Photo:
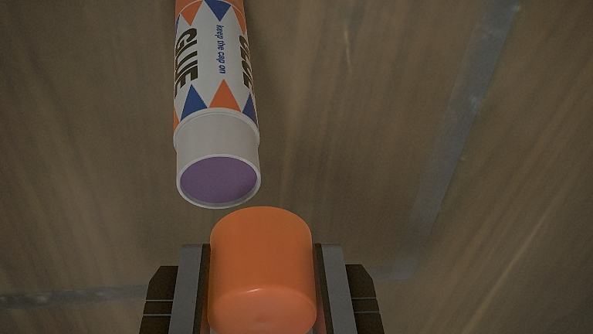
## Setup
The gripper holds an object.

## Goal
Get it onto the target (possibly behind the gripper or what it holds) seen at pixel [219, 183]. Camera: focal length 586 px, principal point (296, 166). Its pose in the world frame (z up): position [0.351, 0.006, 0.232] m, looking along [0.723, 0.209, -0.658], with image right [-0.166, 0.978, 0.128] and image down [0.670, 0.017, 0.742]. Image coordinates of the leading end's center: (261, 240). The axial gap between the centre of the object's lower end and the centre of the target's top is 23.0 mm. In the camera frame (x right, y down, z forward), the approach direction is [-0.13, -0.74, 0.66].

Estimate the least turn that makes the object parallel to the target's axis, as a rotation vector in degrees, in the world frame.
[-5, 4, 0]

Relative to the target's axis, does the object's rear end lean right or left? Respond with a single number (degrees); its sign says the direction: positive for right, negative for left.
-4

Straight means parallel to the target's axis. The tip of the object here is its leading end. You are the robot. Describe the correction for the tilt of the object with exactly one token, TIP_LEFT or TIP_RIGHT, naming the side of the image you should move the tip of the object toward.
TIP_LEFT

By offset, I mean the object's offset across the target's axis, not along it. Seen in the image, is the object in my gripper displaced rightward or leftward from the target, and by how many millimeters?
Rightward, 10.4 mm

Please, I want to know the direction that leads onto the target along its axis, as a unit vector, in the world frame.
[0.00, 0.00, -1.00]

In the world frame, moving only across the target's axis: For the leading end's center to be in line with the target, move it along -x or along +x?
+x

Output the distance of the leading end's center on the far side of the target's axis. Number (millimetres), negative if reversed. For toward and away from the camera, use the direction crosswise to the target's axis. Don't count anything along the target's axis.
-2.2

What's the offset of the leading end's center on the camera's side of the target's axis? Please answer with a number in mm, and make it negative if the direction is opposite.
2.2

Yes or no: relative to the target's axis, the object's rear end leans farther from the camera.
No

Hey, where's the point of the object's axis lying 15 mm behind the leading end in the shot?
(261, 286)

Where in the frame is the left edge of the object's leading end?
(210, 241)

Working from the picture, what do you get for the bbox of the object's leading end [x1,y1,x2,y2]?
[210, 205, 311, 270]

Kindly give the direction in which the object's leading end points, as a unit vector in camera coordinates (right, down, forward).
[-0.06, -0.69, 0.72]

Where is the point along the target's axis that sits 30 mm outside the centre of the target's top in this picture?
(223, 270)

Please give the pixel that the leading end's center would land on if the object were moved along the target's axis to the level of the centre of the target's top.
(254, 175)

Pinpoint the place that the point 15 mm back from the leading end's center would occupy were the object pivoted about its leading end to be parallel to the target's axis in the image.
(266, 289)

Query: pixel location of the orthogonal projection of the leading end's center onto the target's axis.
(222, 248)

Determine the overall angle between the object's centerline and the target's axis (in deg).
6
